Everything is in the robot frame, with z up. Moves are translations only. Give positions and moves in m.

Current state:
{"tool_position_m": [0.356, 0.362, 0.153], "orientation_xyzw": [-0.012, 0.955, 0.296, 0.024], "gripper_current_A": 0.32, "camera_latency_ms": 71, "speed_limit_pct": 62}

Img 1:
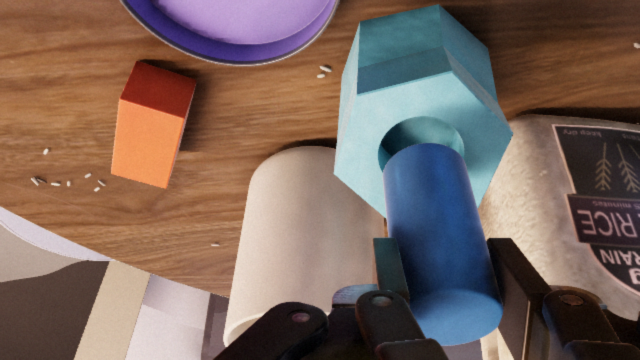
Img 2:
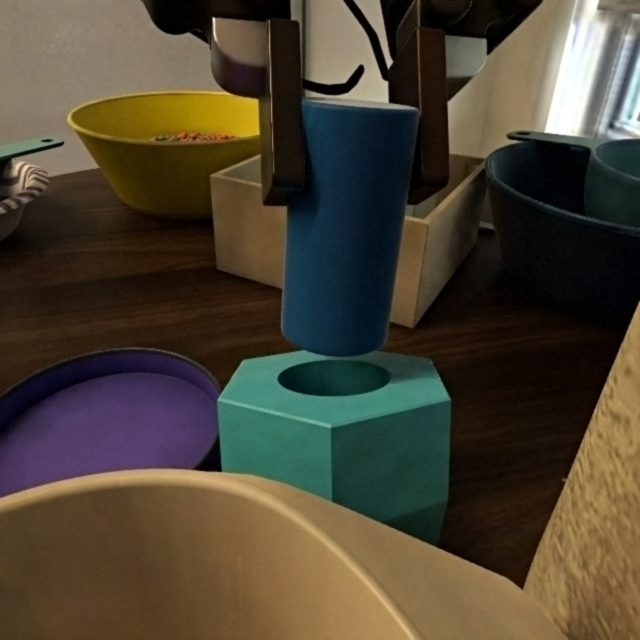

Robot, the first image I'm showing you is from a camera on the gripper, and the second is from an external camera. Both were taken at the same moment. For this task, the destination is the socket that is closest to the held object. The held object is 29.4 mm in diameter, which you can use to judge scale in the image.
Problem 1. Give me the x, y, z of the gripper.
[0.356, 0.362, 0.153]

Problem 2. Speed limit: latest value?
62%
